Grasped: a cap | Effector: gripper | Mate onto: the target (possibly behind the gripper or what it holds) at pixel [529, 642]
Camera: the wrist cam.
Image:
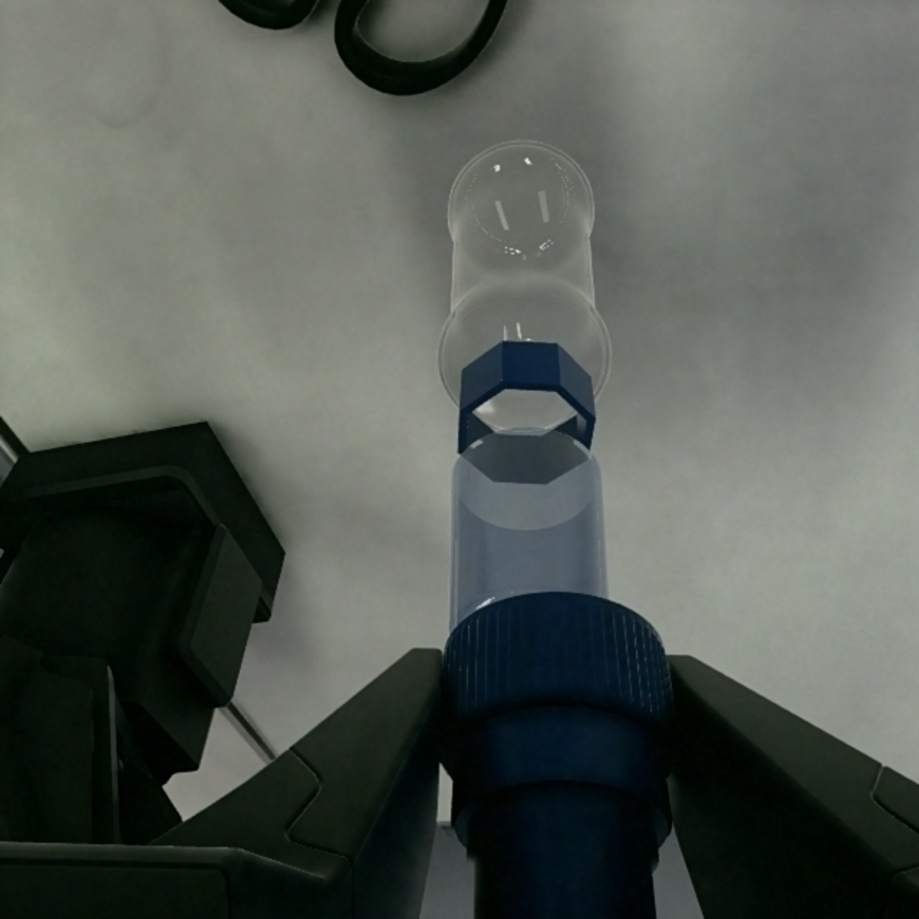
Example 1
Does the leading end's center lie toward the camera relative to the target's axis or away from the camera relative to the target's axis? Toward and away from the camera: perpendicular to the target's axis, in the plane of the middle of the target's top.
away
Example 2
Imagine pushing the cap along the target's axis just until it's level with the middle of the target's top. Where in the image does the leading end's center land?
(552, 653)
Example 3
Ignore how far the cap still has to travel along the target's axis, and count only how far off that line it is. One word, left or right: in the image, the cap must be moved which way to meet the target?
left
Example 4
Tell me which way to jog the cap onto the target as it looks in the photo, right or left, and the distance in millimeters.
Left, 2.9 millimeters
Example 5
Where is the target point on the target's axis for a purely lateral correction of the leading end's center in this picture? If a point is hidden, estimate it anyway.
(529, 648)
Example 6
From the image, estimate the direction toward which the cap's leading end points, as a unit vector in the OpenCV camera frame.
[0.04, -0.67, 0.74]
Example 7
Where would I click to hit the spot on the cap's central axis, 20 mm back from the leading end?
(559, 814)
